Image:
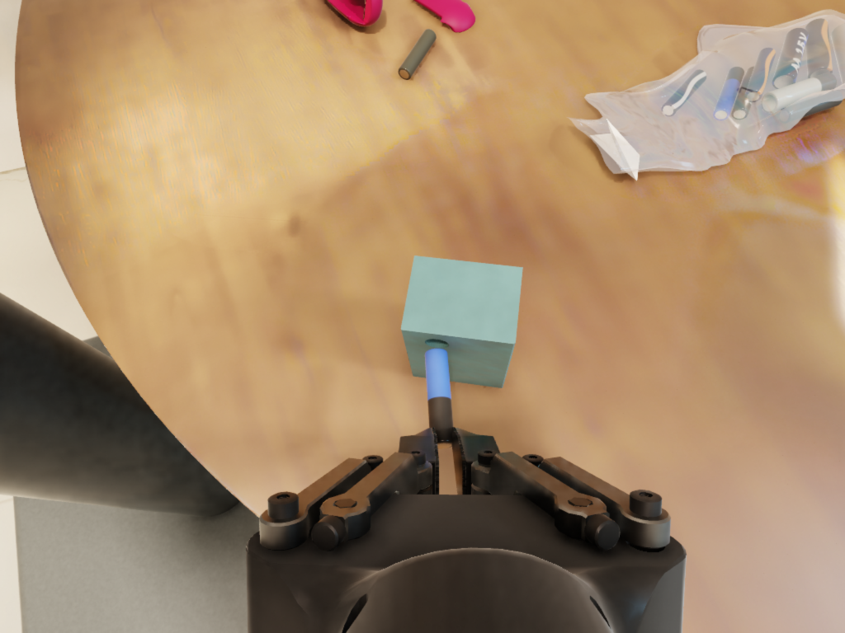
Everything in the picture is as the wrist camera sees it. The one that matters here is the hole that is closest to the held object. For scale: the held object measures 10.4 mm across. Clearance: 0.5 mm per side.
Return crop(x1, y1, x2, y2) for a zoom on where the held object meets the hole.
crop(370, 300, 490, 420)
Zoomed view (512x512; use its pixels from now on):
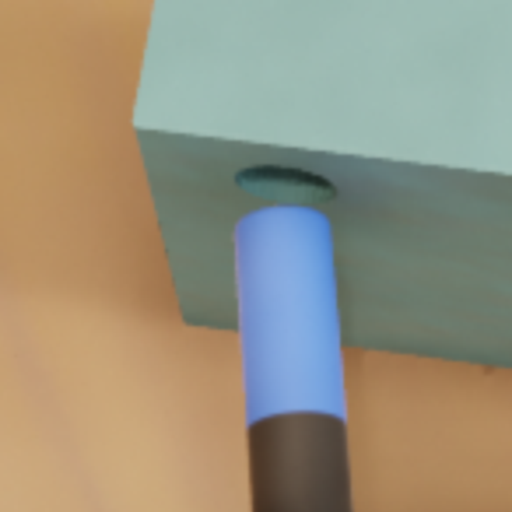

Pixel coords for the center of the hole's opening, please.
(286, 185)

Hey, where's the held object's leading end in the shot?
(281, 216)

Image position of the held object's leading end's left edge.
(233, 217)

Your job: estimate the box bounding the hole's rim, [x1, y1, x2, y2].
[234, 166, 337, 204]

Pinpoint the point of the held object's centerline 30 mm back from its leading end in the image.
(300, 481)

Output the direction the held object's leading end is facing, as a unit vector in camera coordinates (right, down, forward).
[-0.05, -0.87, 0.49]

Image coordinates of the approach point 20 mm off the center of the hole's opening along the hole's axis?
(258, 362)

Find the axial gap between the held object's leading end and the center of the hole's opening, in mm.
3 mm

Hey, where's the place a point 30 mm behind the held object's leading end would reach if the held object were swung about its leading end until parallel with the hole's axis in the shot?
(238, 488)

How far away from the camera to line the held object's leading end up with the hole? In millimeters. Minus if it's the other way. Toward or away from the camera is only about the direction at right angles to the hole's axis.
0

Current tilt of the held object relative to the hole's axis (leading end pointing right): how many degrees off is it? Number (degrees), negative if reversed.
-12

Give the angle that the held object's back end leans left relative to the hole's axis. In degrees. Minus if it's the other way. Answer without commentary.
-12

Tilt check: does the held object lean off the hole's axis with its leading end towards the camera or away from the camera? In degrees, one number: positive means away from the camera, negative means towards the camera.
7

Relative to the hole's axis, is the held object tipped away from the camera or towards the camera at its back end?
Towards
